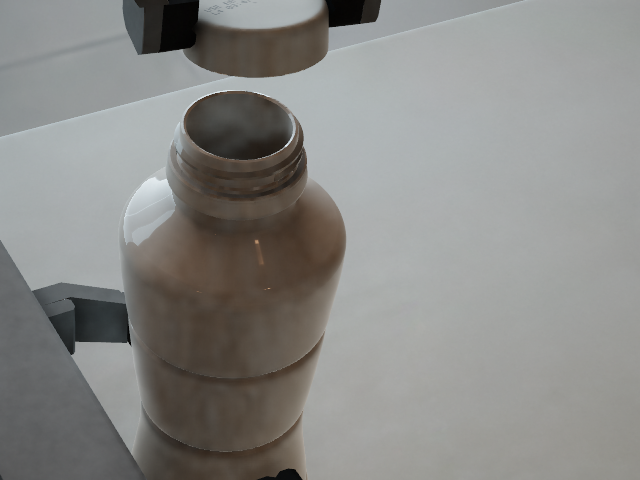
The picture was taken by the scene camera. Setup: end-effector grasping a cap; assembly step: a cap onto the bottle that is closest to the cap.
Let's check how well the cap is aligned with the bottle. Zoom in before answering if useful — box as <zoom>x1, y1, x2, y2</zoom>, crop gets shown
<zoom>120, 0, 400, 280</zoom>
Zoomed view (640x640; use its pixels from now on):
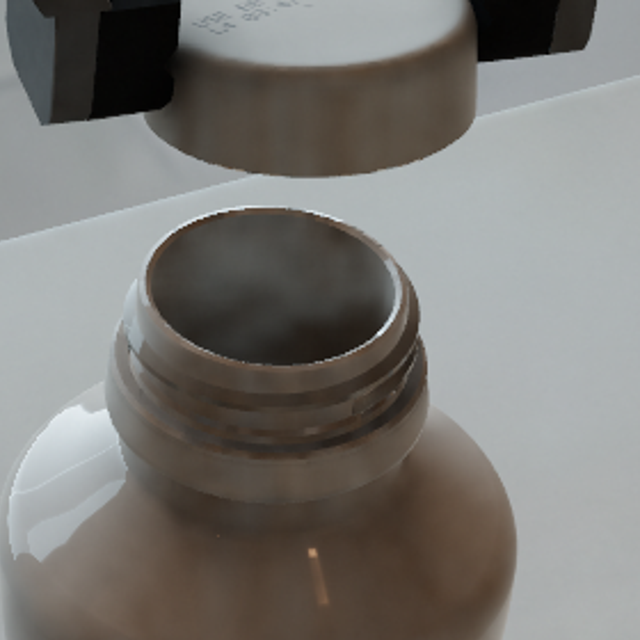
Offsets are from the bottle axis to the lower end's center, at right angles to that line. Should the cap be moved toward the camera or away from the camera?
away from the camera
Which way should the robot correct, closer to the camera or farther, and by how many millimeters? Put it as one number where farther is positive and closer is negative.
+5.8 mm
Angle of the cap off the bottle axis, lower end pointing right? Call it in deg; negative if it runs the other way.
4
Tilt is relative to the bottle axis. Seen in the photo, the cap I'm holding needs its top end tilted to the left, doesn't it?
No
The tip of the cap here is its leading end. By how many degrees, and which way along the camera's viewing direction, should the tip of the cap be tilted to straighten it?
12° away from the camera
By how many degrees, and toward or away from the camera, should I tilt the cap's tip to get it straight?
12 degrees, away from the camera.
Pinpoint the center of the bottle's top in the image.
[273, 285]
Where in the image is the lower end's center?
[309, 109]
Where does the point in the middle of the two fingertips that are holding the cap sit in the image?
[297, 63]
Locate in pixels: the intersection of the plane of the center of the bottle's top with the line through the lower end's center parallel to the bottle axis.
[295, 316]
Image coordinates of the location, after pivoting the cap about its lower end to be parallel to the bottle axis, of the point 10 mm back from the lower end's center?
[314, 37]
